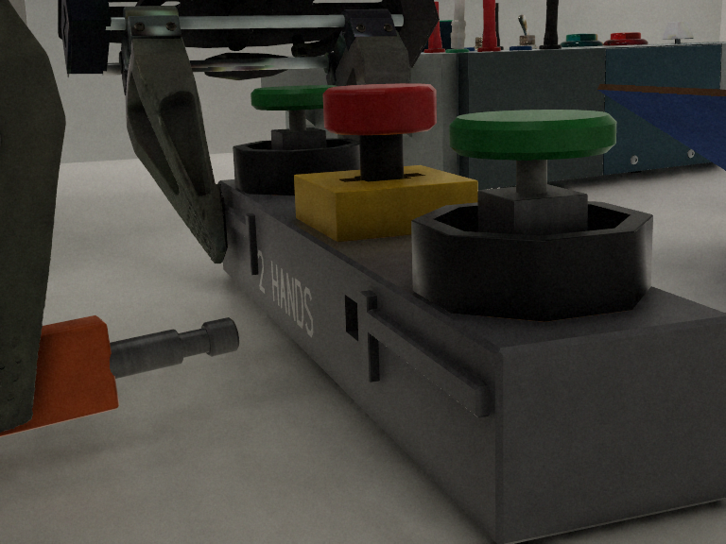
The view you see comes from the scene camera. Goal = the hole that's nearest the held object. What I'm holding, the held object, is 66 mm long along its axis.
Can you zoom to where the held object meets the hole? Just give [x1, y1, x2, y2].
[50, 110, 440, 500]
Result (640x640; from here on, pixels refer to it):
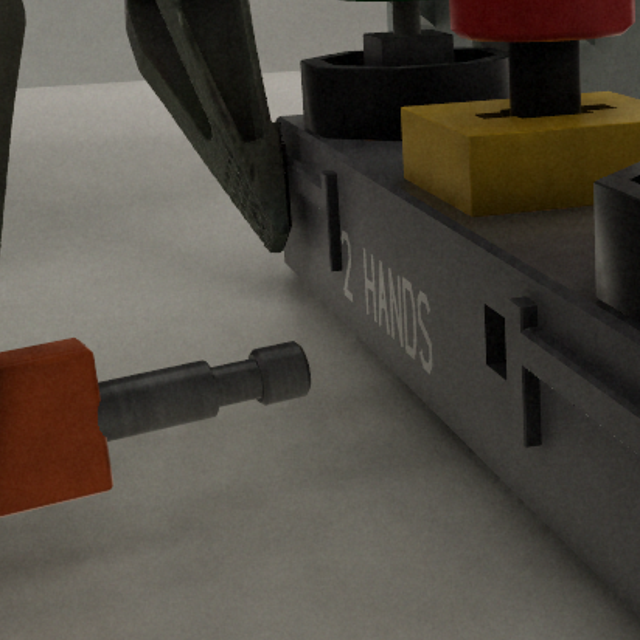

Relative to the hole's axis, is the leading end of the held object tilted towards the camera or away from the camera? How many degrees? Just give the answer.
7° away

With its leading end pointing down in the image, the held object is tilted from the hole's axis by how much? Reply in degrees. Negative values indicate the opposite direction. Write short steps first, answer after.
Leading end at [302, 368]
30 mm back along its center line: [87, 415]
If it were straight, that would be at [81, 397]
The difference has a component of 18.4 px down in the image
At about 7.53 px/mm, that's 18.4 / 7.53 = 2.4 mm
Its back end leans asin(2.4 / 30) = 5° that way, so its leading end points up in the image
Answer: -5

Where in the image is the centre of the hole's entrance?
[495, 341]

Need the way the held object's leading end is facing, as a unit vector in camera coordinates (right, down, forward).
[0.89, -0.18, 0.42]

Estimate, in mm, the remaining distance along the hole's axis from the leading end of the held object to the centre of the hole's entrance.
28.6 mm

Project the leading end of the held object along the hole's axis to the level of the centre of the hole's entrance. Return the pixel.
[496, 342]

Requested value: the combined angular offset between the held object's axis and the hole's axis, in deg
8
